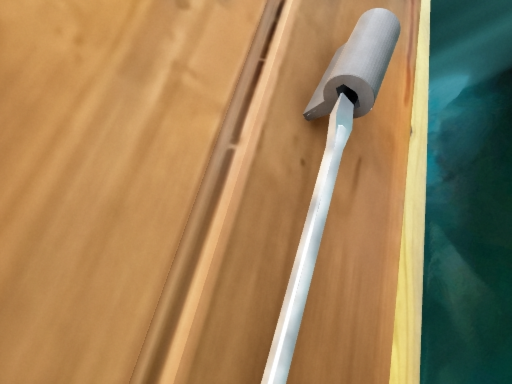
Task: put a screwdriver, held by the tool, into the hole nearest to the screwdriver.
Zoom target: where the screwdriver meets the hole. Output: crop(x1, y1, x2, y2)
crop(300, 40, 400, 140)
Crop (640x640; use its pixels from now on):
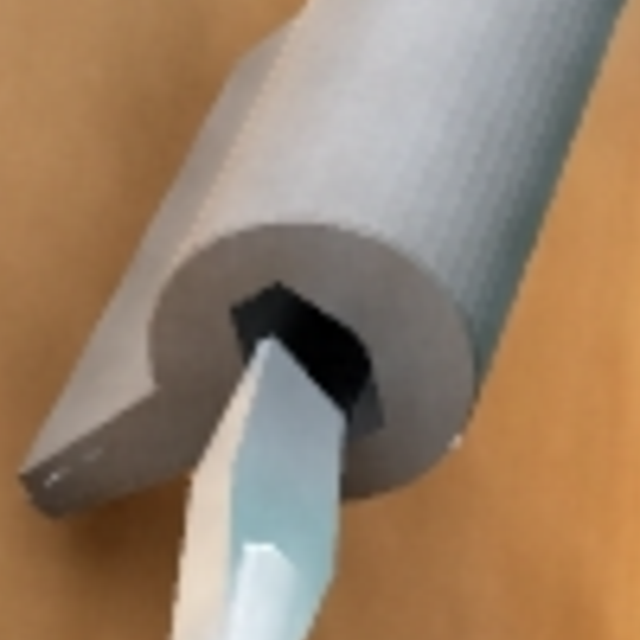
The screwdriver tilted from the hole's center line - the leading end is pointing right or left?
left
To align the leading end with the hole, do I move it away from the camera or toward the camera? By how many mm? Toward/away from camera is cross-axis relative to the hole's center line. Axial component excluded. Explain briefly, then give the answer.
Leading end at (301, 379), hole at (308, 367)
Gap along the axis ≈ 2.1 mm
Pushed straight in, it lands at (310, 358)
Its miss has a component of 9.3 px toward the camera
Scale that way ≈ 14.24 px/mm
Offset = 9.3 / 14.24 = 0.7 mm
Answer: away, 0.7 mm
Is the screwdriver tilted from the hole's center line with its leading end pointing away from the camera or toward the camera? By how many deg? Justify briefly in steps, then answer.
Leading end at (301, 379)
20 mm back along its center line: (236, 631)
If it were straight, that would be at (210, 587)
The difference has a component of 33.4 px away from the camera
At about 14.13 px/mm, that's 33.4 / 14.13 = 2.4 mm
Its rear end leans asin(2.4 / 20) = 7° that way, so its leading end points toward the camera
Answer: toward, 7°
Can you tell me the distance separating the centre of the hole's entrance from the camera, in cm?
17.5 cm
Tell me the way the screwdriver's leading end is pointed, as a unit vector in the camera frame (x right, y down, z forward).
[0.29, -0.80, 0.53]
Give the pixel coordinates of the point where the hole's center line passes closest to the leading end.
(299, 388)
